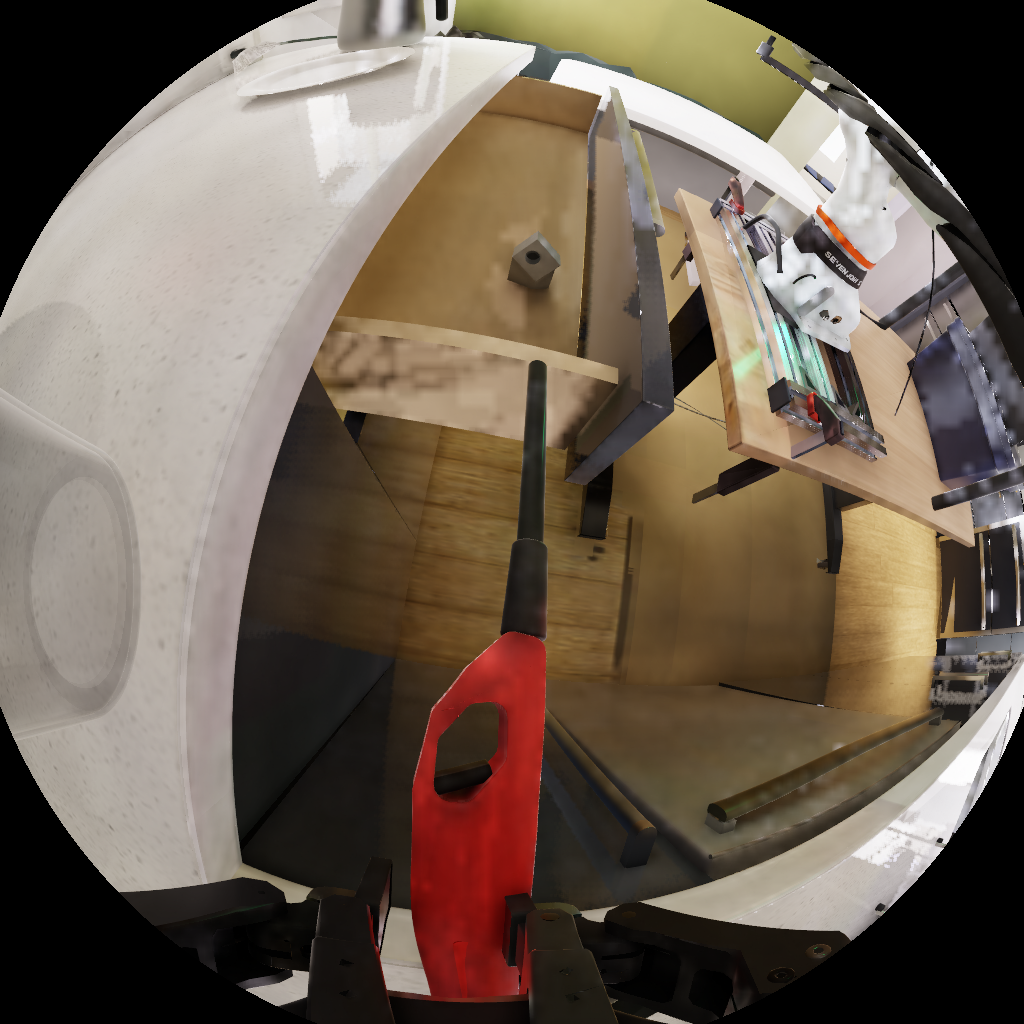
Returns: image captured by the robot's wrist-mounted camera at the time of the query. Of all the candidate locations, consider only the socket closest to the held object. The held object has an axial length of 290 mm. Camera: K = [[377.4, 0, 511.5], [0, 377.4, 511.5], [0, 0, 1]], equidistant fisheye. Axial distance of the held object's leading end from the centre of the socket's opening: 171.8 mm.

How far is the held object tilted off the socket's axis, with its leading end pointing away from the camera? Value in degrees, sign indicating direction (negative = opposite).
-1

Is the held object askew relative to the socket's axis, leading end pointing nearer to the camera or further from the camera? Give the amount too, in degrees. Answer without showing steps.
nearer, 1°

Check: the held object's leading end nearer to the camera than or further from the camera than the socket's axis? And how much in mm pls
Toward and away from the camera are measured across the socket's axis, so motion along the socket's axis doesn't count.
nearer, 1.4 mm

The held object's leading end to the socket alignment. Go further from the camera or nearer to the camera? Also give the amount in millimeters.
further, 1.4 mm

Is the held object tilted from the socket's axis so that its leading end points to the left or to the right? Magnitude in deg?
0°

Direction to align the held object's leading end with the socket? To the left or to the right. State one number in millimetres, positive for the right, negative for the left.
-10.0
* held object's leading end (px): (537, 366)
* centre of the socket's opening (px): (532, 257)
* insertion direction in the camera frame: [0.08, -0.85, 0.52]
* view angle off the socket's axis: 20°
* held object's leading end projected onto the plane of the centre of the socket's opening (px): (544, 257)
